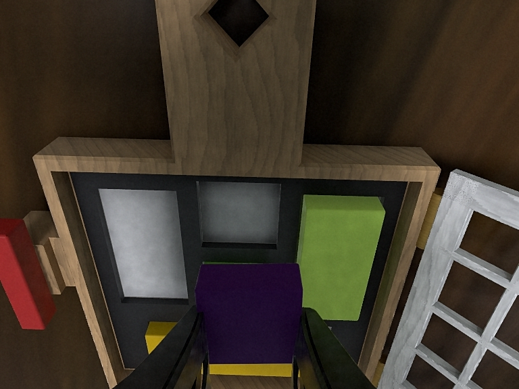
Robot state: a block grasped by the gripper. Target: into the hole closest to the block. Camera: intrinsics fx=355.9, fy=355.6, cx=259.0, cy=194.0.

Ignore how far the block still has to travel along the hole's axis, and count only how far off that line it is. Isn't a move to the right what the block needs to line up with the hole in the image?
No
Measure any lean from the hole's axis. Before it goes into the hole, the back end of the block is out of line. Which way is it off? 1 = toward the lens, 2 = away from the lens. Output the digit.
1
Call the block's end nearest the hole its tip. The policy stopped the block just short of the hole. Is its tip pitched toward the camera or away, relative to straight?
Its tip is pitched away from the camera.
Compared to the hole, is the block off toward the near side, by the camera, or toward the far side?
Toward the far side, 4.5 mm.
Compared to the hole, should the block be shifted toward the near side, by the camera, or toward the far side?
Toward the near side, 4.5 mm.
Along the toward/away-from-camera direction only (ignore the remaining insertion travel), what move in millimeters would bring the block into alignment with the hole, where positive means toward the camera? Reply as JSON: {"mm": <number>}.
{"mm": 4.5}
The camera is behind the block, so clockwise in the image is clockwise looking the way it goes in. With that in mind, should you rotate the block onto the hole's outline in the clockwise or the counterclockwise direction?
Rotate it in the clockwise direction.
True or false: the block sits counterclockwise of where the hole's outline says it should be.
True.
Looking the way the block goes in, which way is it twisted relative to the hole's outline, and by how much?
Counterclockwise, 2°
